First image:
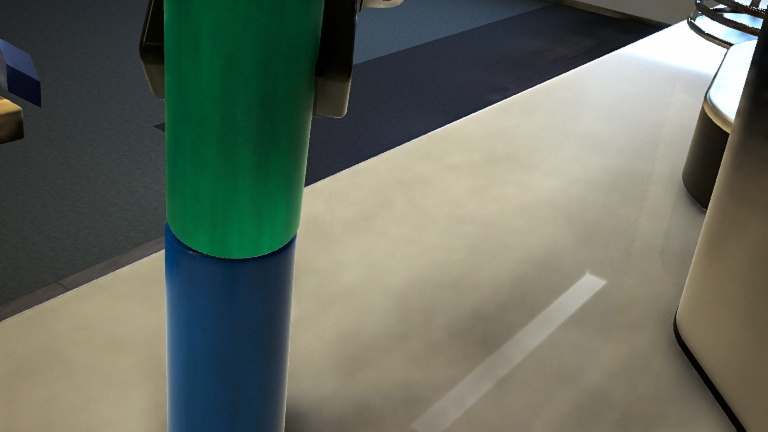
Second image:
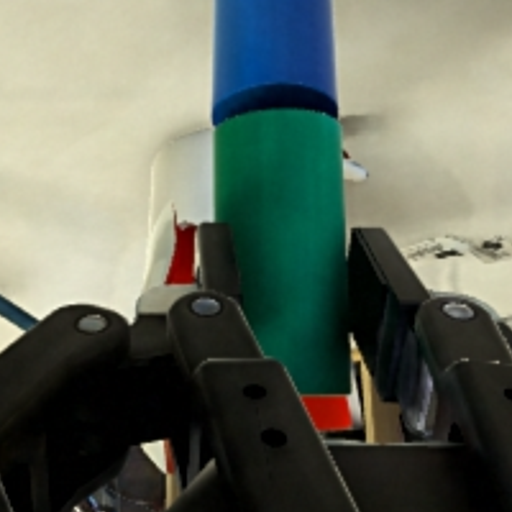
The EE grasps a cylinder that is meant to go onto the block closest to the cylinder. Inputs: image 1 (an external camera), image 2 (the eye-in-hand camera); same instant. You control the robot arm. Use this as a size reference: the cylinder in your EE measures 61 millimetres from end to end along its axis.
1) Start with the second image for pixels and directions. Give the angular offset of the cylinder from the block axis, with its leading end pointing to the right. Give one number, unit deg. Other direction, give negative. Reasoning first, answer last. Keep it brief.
Leading end at [276, 130]
50 mm back along its center line: [281, 346]
If it were straight, that would be at [279, 339]
The difference has a component of 1.8 px to the right
At about 4.69 px/mm, that's 1.8 / 4.69 = 0.4 mm
Its rear end leans asin(0.4 / 50) = 0° that way
So: 0

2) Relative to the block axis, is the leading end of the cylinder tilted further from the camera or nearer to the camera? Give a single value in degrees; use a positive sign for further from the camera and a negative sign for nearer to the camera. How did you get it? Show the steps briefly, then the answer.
If it were straight, the cylinder would be seen about 60° from end-on
It's seen about 71° from end-on
Its rear end leans 71 - 60 = 11° further from the camera, so its leading end points nearer to the camera
So: -11

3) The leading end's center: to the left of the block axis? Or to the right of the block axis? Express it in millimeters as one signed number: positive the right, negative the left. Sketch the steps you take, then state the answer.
Leading end at [276, 130], block at [274, 119]
Gap along the axis ≈ 2.8 mm
Pushed straight on, it lands at [276, 120]
Its miss has a component of 2.0 px to the right
Scale that way ≈ 4.31 px/mm
Offset = 2.0 / 4.31 = 0.5 mm
So: 0.5
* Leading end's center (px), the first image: [234, 216]
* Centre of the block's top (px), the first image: [231, 226]
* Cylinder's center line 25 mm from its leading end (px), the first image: [238, 122]
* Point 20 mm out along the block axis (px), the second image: [275, 196]
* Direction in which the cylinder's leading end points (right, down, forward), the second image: [0.00, -0.98, 0.18]
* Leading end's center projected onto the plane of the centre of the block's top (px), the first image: [233, 227]

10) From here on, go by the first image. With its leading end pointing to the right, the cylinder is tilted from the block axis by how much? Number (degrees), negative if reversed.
-1
